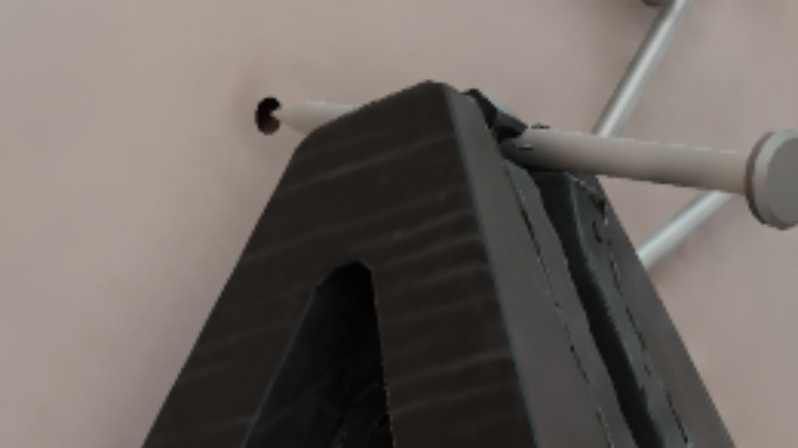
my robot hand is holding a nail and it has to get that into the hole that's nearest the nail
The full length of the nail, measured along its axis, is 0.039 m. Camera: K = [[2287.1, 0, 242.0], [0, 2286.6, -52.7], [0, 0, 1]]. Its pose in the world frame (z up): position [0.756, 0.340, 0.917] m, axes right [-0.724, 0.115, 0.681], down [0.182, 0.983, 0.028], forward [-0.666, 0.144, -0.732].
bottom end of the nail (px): (274, 113)
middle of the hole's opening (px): (269, 115)
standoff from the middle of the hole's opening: 7.1 mm
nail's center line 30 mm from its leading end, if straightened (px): (687, 162)
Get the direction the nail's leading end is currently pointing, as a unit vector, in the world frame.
[-0.08, 0.02, -1.00]
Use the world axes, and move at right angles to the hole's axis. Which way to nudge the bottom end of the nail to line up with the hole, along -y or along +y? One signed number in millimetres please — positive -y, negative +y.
-2.2
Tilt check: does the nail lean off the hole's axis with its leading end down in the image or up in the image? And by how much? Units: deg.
0 degrees
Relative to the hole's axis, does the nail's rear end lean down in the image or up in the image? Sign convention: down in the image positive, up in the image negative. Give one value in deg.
0
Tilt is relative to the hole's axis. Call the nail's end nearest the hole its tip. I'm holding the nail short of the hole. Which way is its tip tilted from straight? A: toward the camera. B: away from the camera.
B
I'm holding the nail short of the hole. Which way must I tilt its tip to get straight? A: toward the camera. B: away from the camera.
A
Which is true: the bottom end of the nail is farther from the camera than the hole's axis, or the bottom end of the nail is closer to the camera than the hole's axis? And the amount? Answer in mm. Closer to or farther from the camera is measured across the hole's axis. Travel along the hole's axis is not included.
closer, 6.4 mm
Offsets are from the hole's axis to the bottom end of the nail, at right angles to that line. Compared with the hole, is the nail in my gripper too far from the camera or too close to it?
It's too close to the camera.
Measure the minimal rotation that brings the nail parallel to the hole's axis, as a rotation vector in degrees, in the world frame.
[-1, -5, 0]
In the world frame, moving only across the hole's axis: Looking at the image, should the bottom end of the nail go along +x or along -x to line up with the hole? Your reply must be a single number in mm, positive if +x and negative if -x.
-6.0
